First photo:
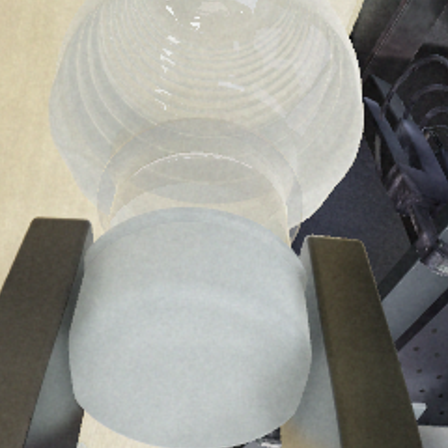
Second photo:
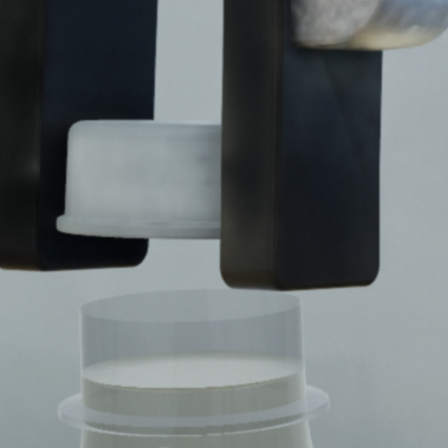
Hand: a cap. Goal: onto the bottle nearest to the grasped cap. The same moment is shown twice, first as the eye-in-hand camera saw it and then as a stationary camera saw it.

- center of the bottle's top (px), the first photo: (198, 228)
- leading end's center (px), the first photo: (191, 308)
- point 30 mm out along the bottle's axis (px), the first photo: (186, 410)
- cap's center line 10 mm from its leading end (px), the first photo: (187, 371)
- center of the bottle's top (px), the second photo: (193, 368)
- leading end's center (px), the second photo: (186, 231)
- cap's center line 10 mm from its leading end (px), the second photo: (188, 143)
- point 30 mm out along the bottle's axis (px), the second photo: (184, 104)
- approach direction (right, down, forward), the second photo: [0.03, 1.00, 0.04]
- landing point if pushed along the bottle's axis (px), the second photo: (191, 368)
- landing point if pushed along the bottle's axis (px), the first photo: (196, 228)
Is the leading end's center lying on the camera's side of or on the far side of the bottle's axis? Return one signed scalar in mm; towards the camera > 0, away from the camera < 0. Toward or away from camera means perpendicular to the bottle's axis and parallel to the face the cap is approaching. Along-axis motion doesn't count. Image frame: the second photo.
0
